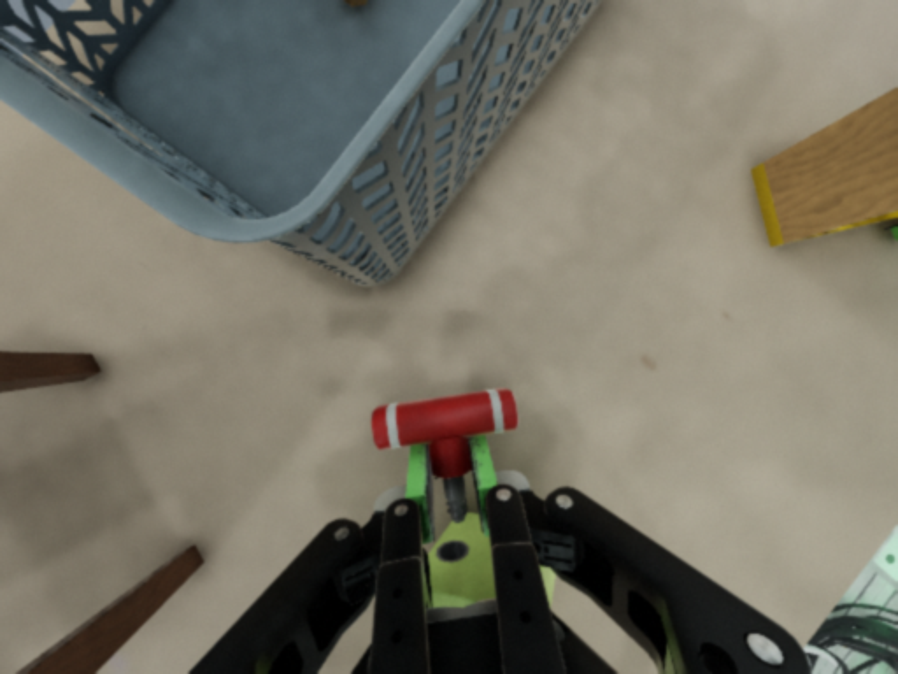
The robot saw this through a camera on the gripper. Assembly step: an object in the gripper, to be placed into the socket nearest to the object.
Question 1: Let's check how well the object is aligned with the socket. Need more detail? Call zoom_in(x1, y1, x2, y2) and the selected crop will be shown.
zoom_in(350, 440, 580, 670)
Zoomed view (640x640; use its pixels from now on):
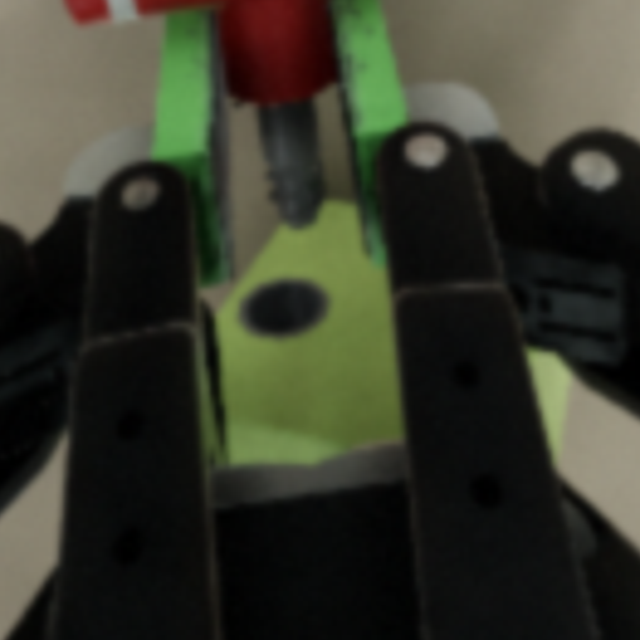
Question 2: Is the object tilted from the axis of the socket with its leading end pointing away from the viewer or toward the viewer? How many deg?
0°
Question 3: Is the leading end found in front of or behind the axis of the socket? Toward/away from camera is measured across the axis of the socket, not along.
In front
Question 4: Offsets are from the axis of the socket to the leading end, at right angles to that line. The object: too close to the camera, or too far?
Too close
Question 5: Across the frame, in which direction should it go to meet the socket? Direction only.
left
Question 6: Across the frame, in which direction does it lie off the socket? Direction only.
right
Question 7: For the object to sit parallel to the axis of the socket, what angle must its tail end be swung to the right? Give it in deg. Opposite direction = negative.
+1
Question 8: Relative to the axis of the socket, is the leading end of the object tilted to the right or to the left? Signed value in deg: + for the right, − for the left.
+1
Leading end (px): (301, 221)
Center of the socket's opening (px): (283, 306)
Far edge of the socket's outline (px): (281, 283)
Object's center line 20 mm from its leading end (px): (284, 99)
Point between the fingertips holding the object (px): (277, 37)
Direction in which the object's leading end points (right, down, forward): [0.13, 0.99, -0.02]
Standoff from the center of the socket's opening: 22 mm
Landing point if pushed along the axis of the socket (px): (316, 354)
